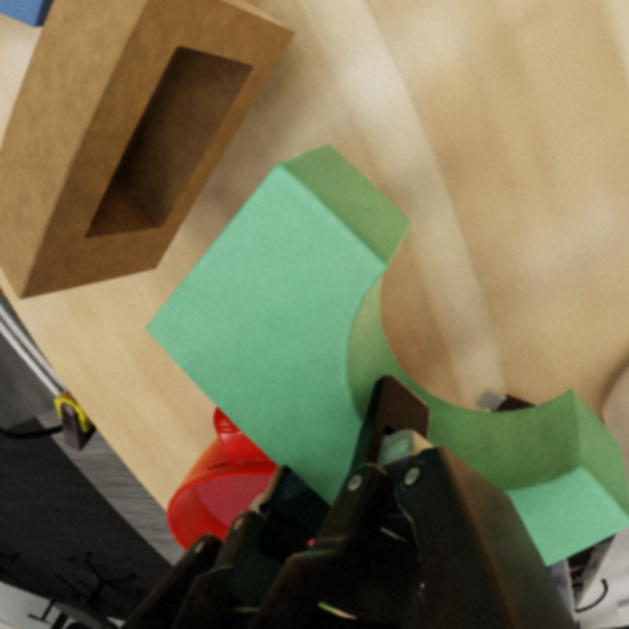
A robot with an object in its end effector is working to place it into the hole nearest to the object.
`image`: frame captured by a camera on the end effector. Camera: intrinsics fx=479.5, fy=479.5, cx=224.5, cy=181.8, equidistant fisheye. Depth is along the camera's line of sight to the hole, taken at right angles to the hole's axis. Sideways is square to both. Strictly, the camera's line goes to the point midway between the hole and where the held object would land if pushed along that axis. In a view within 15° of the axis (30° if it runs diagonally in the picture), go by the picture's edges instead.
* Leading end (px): x=232, y=237
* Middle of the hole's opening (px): x=167, y=152
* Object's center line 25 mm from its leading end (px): x=289, y=295
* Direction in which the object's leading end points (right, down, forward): [-0.69, -0.68, 0.25]
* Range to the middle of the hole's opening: 16.6 cm
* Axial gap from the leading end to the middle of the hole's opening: 39 mm
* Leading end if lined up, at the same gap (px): x=242, y=227
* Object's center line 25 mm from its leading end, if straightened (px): x=288, y=294
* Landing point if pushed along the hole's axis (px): x=159, y=161
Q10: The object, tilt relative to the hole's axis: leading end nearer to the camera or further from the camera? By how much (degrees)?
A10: 12.1° nearer
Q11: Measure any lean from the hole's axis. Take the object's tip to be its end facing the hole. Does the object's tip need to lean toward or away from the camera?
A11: It needs to lean away from the camera.
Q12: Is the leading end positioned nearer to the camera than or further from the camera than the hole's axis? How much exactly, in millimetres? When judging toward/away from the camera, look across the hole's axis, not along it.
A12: 0 mm
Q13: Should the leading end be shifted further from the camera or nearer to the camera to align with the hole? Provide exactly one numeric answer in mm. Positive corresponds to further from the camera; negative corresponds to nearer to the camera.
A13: 0
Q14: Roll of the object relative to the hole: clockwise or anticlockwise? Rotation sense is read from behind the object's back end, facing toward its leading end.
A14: Anticlockwise
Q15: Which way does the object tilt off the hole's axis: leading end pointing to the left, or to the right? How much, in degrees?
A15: 0.3° left
